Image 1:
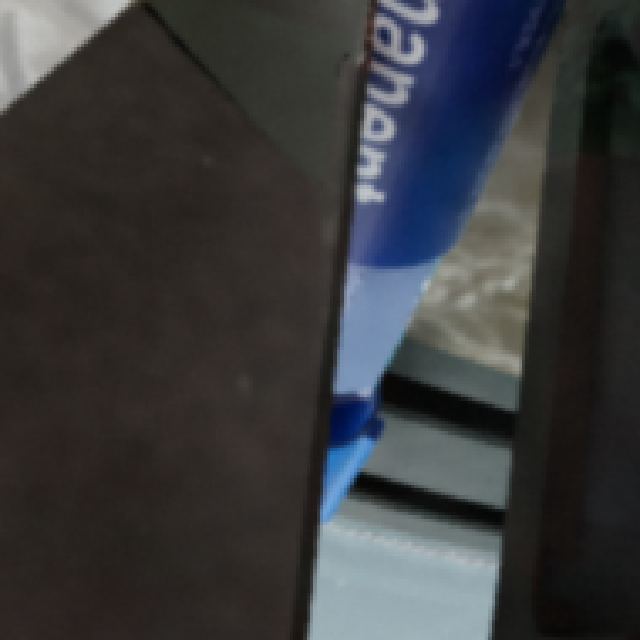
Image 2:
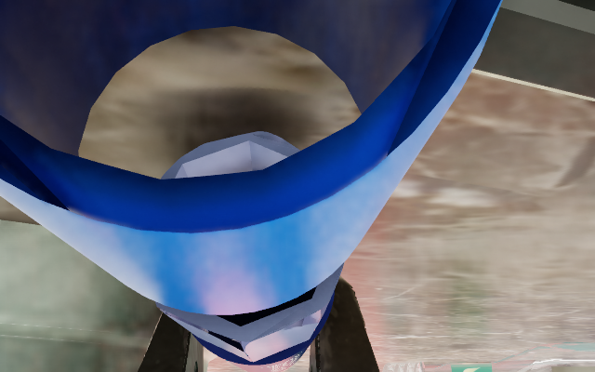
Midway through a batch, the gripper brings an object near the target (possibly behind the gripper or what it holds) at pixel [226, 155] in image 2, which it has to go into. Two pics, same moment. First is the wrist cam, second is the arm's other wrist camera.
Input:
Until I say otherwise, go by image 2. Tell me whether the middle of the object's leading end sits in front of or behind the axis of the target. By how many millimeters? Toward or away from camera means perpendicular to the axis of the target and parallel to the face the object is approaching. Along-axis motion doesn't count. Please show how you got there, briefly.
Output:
Image 2: leading end at [243, 229], target at [226, 155]
Image 1: leading end at [310, 343], target at [296, 381]
Let g be the gap along the axis, d the offset away from image 2's camera, and s the offset to the right in image 2
s ≈ 0.4 mm
In image 2 it looks 6.3 mm out along the axis: 0.33 g - 0.94 d + 0.01 s = 6.3
In image 1 it looks 4.9 mm out along the axis: 0.57 g + 0.82 d - 0.05 s = 4.9
Solving: g = 12.1 mm, d = -2.4 mm
Answer: in front, 2.4 mm
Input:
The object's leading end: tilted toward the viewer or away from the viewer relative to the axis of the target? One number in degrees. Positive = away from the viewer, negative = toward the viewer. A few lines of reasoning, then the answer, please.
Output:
Leading end at [243, 229]
50 mm back along its center line: [259, 305]
If it were straight, that would be at [253, 299]
The difference has a component of 7.5 px toward the viewer
At about 6.43 px/mm, that's 7.5 / 6.43 = 1.2 mm
Its back end leans asin(1.2 / 50) = 1° that way, so its leading end points away from the viewer
Answer: 1
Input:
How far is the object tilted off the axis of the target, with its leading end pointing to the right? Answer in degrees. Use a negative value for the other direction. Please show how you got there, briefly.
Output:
Leading end at [243, 229]
50 mm back along its center line: [259, 305]
If it were straight, that would be at [253, 299]
The difference has a component of 5.8 px to the right
At about 6.4 px/mm, that's 5.8 / 6.4 = 0.9 mm
Its back end leans asin(0.9 / 50) = 1° that way, so its leading end points to the left
Answer: -1
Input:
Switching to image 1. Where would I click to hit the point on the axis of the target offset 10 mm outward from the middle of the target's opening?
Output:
[315, 338]
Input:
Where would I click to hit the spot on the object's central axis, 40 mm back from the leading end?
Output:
[403, 102]
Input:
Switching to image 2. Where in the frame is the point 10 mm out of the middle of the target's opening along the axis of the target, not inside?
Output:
[233, 196]
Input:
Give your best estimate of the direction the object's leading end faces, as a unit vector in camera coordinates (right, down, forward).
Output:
[0.03, -0.30, -0.95]
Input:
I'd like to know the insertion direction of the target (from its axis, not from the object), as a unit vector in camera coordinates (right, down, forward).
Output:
[0.05, -0.28, -0.96]
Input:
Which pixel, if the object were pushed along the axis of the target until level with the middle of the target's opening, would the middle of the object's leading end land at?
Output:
[238, 189]
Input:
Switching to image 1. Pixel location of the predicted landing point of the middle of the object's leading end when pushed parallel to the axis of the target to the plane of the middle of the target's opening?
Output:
[287, 394]
